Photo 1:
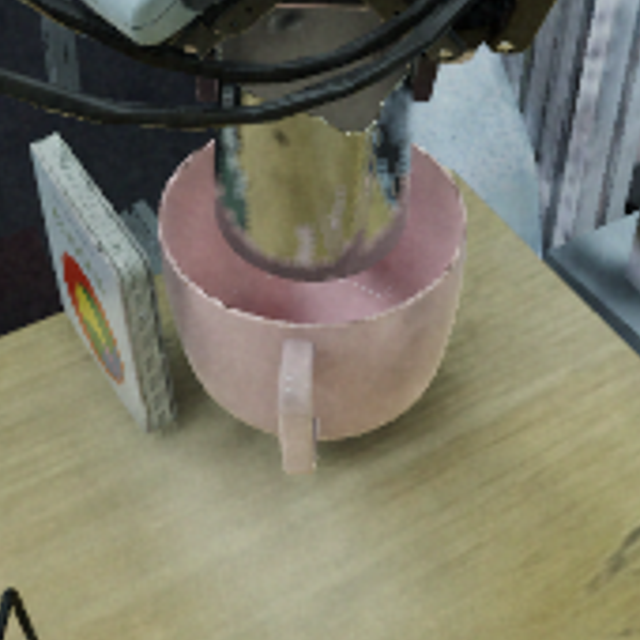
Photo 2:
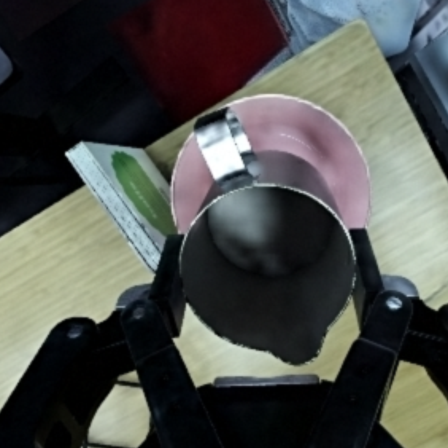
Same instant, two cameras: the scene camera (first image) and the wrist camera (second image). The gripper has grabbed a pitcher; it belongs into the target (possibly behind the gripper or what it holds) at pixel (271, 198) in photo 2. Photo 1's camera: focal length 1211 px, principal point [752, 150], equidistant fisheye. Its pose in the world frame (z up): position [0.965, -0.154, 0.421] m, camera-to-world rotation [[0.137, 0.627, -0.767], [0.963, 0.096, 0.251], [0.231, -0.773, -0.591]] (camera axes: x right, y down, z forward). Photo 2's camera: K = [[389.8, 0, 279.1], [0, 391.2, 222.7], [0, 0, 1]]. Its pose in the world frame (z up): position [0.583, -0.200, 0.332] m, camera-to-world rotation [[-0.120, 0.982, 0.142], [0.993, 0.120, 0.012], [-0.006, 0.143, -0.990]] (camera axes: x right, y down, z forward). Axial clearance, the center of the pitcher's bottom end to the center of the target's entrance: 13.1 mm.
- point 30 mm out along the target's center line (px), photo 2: [270, 203]
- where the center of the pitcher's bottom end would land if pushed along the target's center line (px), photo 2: [271, 213]
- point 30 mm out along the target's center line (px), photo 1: [312, 152]
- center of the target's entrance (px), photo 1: [312, 210]
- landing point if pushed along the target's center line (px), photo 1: [311, 227]

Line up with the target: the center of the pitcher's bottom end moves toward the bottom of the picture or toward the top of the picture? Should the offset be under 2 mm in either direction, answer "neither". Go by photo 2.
up

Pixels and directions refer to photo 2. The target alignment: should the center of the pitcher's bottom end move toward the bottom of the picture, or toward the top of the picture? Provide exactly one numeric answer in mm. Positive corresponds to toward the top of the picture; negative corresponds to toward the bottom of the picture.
9.5
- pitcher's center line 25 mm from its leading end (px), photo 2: [269, 228]
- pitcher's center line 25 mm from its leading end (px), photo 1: [312, 158]
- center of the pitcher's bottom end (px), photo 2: [270, 216]
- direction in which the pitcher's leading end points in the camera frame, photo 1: [-0.28, 0.68, 0.68]
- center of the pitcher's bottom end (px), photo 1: [311, 202]
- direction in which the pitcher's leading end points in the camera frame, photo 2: [-0.01, -0.28, 0.96]

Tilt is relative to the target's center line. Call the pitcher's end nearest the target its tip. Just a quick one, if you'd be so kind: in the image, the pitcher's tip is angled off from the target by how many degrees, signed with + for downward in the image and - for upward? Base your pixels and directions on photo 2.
-7.8°

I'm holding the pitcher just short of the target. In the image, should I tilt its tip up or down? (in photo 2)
Down
